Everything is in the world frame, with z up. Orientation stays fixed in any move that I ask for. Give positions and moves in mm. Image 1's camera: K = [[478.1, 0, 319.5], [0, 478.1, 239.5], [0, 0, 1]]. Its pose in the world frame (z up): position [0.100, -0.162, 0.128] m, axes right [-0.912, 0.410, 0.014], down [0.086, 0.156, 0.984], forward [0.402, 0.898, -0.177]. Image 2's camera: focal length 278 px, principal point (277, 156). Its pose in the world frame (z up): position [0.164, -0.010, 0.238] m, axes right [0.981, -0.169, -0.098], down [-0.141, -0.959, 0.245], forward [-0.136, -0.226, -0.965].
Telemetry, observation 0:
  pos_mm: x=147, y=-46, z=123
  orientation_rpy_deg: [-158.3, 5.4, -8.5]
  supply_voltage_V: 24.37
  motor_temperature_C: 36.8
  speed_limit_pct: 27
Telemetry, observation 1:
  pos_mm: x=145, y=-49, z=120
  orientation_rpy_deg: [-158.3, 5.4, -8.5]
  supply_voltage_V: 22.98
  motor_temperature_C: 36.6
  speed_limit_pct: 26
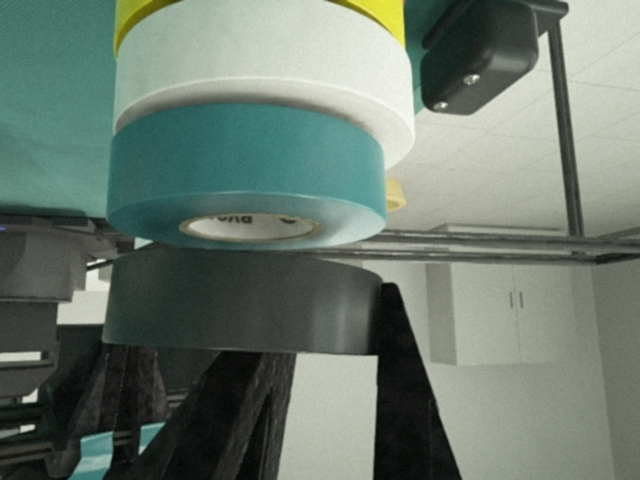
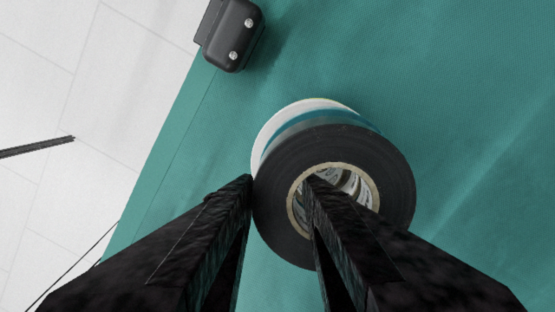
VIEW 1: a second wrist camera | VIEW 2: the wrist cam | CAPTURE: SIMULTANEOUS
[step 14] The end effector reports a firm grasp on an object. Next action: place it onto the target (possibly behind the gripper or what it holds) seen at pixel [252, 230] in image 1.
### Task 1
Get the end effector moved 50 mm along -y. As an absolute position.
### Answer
x=145, y=-99, z=120

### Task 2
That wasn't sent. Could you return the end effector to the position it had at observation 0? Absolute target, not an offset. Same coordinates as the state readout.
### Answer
x=147, y=-46, z=123

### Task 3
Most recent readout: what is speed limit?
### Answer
26%
